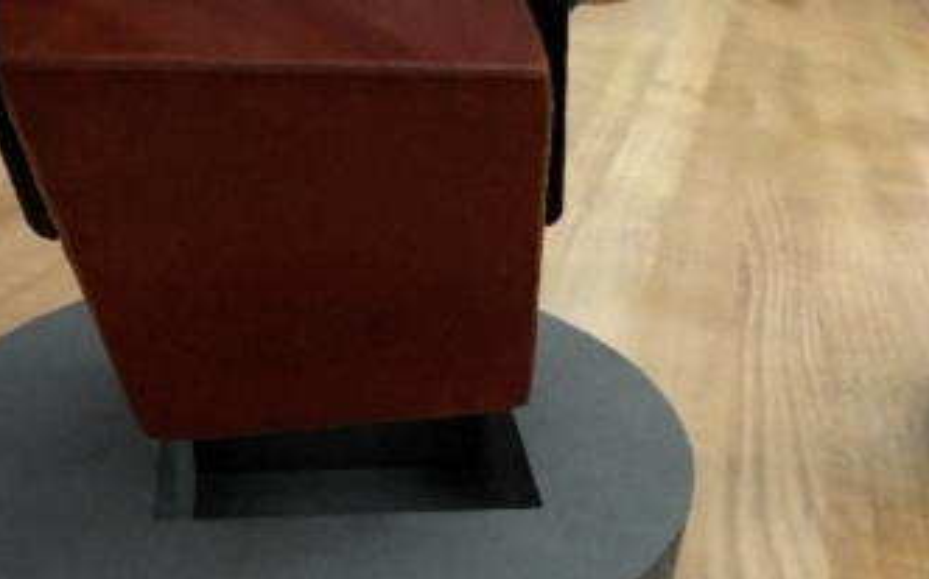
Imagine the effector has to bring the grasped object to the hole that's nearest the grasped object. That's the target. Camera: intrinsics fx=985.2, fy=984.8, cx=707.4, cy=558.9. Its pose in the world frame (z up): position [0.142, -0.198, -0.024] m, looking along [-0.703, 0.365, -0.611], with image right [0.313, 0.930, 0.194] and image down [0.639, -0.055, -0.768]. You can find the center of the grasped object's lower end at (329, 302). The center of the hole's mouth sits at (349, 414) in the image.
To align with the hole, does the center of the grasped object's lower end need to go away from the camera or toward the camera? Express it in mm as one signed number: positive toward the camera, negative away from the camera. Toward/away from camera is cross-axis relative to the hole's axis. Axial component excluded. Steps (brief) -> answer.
Lower end at (329, 302), hole at (349, 414)
Gap along the axis ≈ 16.4 mm
Pushed straight in, it lands at (333, 399)
Its miss has a component of 15.0 px away from the camera
Scale that way ≈ 3.39 px/mm
Offset = 15.0 / 3.39 = 4.4 mm
So: 4.4
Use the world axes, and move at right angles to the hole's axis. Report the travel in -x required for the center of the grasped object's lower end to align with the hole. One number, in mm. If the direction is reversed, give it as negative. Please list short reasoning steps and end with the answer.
Move right ≈ 2.2 mm, along [0.03, 1.00, 0.00]
Move away from the camera ≈ -4.4 mm, along [-1.00, 0.03, 0.00]
x: 2.2 × 0.03 + -4.4 × -1.0 = 4.5 mm
So: -4.5
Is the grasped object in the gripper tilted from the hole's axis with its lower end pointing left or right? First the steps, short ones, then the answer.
Lower end at (329, 302)
30 mm back along its center line: (301, 114)
If it were straight, that would be at (319, 86)
The difference has a component of 18.6 px left
At about 8.63 px/mm, that's 18.6 / 8.63 = 2.2 mm
Its top leans asin(2.2 / 30) = 4° that way, so its lower end points right
So: Right
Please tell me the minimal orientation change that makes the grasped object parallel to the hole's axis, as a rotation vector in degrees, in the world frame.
[-5, -16, 0]
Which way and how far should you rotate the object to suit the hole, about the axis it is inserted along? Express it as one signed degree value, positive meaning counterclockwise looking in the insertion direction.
-3°
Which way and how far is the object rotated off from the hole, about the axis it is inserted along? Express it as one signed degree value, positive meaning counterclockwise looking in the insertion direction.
+3°
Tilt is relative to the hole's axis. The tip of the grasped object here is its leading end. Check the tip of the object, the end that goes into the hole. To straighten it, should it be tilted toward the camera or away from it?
Toward the camera
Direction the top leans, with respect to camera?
Toward the camera.
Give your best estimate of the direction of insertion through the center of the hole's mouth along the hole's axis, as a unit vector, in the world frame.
[0.00, 0.00, -1.00]
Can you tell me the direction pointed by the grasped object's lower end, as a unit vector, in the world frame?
[-0.27, 0.08, -0.96]
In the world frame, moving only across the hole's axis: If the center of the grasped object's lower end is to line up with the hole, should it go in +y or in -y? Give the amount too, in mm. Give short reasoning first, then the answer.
Move right ≈ 2.2 mm, along [0.03, 1.00, 0.00]
Move away from the camera ≈ -4.4 mm, along [-1.00, 0.03, 0.00]
y: 2.2 × 1.0 + -4.4 × 0.03 = 2.1 mm
So: +y, 2.1 mm
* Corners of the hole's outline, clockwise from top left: (175, 331), (489, 339), (544, 508), (148, 522)
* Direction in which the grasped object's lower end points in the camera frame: [-0.20, 0.56, 0.80]
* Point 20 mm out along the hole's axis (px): (345, 294)
